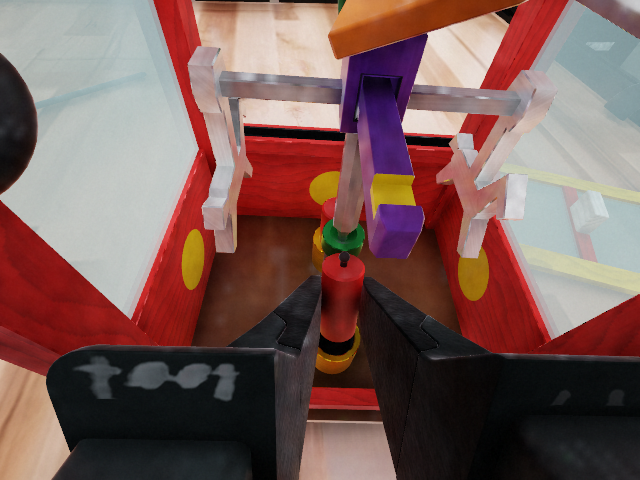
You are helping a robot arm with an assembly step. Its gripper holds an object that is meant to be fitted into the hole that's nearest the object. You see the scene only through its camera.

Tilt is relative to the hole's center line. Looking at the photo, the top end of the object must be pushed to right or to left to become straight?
right

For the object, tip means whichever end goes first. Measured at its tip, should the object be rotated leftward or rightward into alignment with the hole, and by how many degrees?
Leftward, 5.7°

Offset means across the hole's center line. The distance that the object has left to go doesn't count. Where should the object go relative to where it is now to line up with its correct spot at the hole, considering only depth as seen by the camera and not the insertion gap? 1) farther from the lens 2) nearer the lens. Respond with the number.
2

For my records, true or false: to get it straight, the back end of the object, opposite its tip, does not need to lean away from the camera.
True

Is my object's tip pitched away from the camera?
No.
